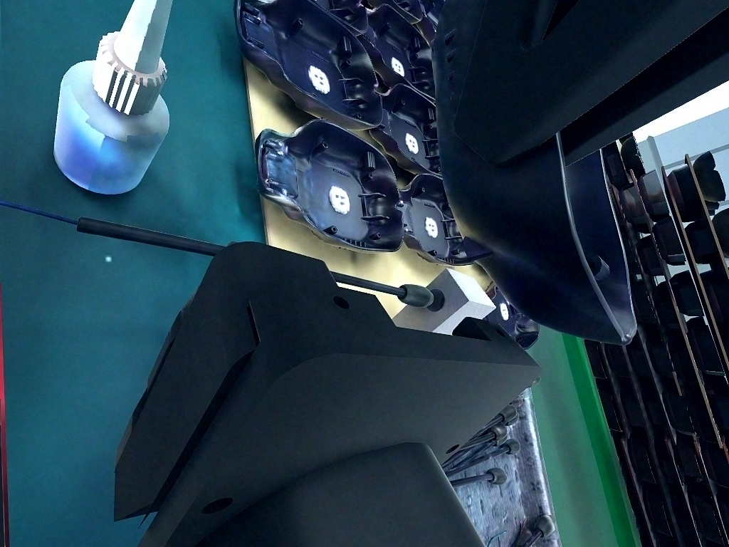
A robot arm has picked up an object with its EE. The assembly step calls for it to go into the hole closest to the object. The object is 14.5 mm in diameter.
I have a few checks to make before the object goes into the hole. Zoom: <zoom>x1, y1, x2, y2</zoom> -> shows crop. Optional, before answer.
<zoom>360, 240, 460, 340</zoom>
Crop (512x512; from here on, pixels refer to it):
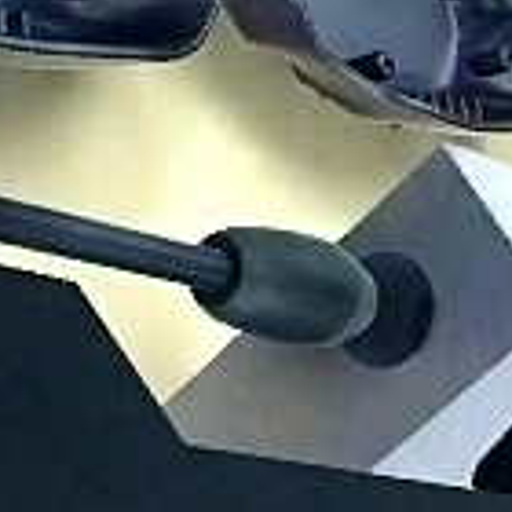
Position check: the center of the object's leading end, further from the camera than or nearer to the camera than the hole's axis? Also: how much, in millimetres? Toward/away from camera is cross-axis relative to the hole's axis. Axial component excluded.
4.0 mm further
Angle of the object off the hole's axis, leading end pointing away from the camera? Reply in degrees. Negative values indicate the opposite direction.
0
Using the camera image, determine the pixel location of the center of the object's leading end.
(348, 301)
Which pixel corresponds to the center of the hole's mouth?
(382, 309)
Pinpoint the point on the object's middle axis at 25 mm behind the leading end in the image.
(228, 275)
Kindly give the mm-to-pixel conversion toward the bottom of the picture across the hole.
7.6
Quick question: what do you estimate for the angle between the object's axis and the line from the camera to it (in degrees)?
36
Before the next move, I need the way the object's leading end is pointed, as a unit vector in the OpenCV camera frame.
[0.72, 0.18, 0.67]
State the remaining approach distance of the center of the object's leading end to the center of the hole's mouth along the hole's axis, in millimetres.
2.3 mm
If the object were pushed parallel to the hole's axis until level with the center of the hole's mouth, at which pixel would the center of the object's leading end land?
(358, 303)
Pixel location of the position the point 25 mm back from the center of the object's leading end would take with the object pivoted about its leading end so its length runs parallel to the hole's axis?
(229, 273)
